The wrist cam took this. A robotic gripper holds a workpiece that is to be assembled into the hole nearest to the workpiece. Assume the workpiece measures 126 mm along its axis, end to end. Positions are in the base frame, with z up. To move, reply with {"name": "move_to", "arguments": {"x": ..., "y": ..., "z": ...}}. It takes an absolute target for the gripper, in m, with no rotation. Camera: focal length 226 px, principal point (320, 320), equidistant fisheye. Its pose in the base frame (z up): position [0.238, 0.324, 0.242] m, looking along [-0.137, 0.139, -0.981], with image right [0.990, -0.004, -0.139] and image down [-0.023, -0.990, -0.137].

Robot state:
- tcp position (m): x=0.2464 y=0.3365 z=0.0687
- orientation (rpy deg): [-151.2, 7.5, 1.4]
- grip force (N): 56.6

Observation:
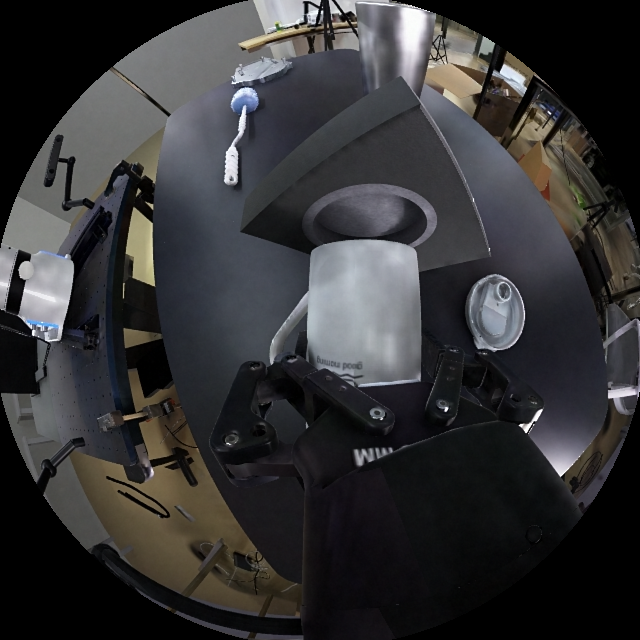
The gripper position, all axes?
x=0.2464 y=0.3365 z=0.0687

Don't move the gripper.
{"name": "move_to", "arguments": {"x": 0.2464, "y": 0.3365, "z": 0.0687}}
